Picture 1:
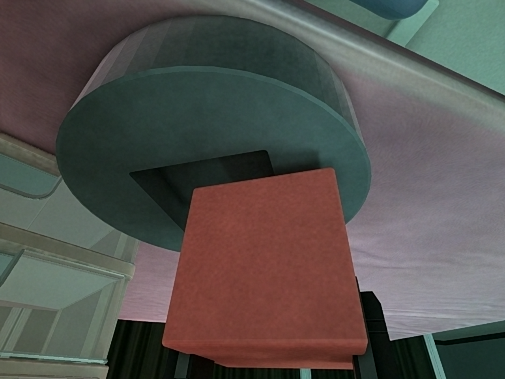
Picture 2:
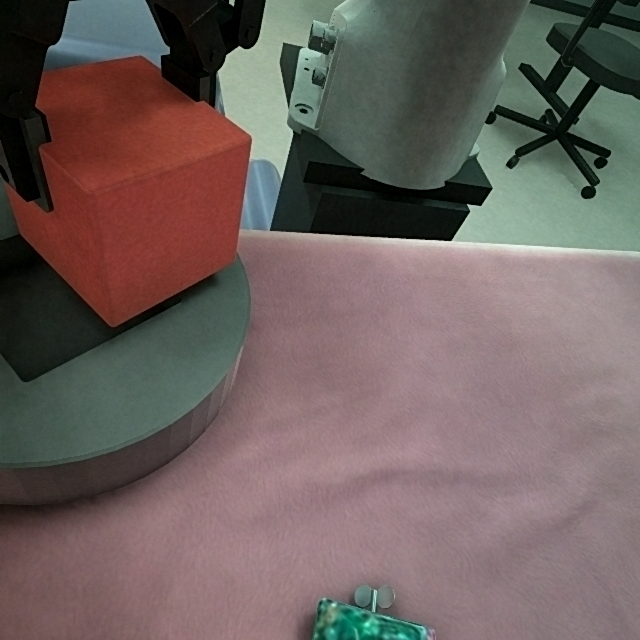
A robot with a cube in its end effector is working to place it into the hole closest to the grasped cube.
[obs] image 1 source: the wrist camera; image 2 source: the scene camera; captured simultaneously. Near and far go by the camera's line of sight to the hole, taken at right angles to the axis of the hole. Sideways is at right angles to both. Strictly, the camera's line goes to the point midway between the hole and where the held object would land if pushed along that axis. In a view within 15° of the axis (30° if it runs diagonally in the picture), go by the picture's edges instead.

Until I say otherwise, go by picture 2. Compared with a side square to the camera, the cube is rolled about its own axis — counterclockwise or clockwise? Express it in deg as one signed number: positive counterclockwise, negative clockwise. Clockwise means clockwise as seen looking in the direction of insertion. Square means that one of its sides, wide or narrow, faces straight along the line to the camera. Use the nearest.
33
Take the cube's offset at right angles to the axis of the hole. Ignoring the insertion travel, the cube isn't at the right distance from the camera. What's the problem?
It's too far from the camera.
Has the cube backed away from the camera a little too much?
Yes
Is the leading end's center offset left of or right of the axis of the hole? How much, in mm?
right, 31.3 mm
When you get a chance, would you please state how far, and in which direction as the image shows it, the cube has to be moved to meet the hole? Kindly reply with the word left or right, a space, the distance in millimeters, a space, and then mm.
left 31.3 mm
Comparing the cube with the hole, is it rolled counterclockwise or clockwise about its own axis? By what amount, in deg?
counterclockwise, 1 deg
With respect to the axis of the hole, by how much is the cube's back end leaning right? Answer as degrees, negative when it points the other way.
-1
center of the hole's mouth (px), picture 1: (219, 203)
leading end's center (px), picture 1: (274, 215)
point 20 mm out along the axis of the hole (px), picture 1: (215, 233)
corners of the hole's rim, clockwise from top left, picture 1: (126, 172), (267, 149), (290, 226), (189, 237)
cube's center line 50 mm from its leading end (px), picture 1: (275, 308)
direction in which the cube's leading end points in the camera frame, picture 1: [0.04, -0.79, 0.61]
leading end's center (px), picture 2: (132, 249)
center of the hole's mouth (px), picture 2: (63, 283)
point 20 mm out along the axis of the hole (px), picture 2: (57, 252)
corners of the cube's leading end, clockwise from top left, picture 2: (18, 235), (147, 186), (236, 262), (113, 331)
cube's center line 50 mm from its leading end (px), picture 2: (125, 158)
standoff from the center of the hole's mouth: 9.7 mm
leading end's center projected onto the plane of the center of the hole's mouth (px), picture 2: (133, 263)
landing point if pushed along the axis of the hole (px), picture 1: (273, 201)
